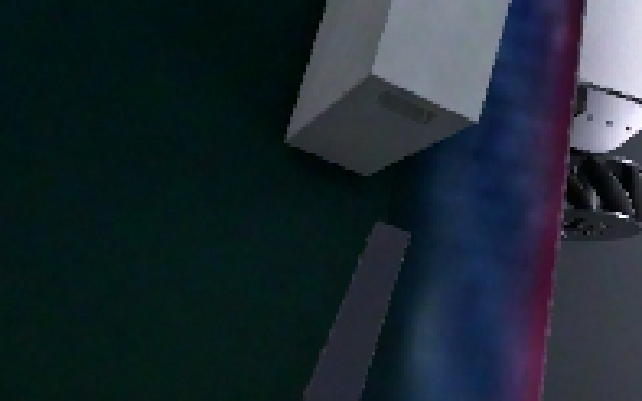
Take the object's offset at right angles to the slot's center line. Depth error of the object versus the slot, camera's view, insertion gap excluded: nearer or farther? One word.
farther
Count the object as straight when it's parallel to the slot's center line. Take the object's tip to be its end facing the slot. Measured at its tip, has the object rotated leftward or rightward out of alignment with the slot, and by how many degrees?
Rightward, 4°
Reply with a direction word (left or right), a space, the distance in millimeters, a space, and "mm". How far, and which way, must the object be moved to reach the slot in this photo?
left 4.1 mm
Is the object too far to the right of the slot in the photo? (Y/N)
Y
